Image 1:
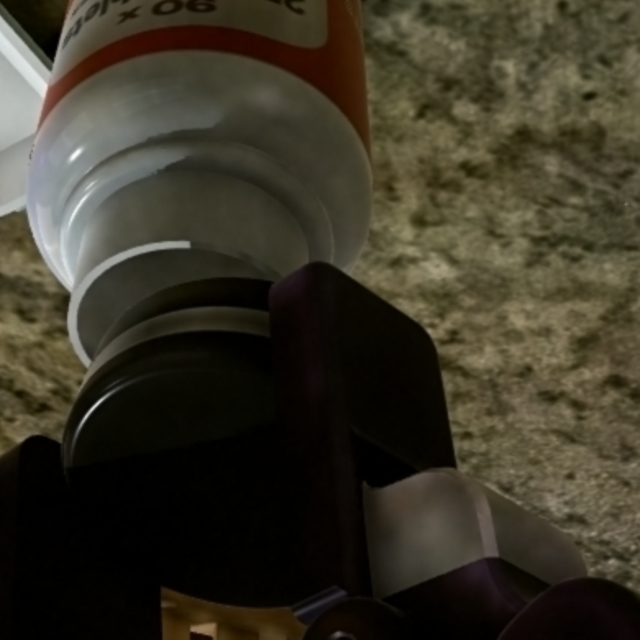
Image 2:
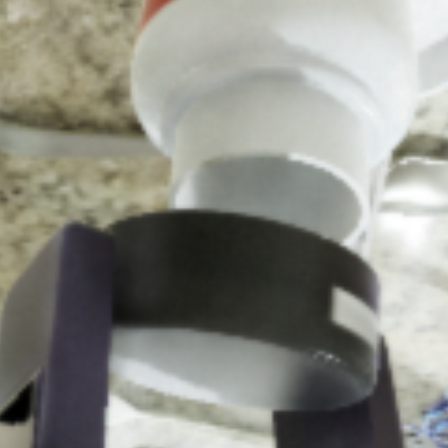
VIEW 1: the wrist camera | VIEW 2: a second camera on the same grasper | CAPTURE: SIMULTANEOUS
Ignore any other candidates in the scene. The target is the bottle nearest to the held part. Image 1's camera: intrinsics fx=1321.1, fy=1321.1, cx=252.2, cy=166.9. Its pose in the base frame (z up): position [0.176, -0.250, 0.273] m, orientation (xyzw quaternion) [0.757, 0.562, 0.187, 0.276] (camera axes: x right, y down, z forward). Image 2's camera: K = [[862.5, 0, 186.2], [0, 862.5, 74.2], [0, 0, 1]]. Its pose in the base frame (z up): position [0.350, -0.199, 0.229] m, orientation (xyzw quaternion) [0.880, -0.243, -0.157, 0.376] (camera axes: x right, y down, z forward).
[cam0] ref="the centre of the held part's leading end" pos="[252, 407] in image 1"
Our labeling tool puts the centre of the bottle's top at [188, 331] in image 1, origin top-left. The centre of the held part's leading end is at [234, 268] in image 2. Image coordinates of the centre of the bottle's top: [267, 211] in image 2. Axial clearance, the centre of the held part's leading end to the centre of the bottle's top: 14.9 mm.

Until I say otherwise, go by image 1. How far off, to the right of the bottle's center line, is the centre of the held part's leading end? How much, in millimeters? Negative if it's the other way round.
+8.5
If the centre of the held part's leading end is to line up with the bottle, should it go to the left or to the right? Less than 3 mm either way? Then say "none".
Left
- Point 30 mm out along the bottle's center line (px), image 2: [260, 400]
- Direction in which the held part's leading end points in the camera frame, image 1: [0.17, -0.53, 0.83]
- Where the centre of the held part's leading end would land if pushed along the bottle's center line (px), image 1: [255, 319]
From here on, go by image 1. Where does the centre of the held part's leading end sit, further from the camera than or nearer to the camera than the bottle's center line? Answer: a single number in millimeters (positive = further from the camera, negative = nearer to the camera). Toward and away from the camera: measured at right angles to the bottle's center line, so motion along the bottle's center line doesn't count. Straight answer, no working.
-3.0
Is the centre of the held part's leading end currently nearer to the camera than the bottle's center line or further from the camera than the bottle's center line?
Nearer
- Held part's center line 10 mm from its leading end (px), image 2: [224, 340]
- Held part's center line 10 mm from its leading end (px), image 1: [237, 467]
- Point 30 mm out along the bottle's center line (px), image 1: [171, 523]
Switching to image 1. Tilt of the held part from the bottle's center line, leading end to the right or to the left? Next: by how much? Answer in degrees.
8° right
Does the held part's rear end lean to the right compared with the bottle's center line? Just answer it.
No
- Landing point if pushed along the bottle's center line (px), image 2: [239, 181]
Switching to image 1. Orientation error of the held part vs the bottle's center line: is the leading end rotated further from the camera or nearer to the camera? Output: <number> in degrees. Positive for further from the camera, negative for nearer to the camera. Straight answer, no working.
+6
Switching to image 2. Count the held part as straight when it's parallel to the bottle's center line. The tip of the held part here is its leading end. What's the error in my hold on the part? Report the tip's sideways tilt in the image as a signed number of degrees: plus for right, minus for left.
4°
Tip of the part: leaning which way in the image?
Right
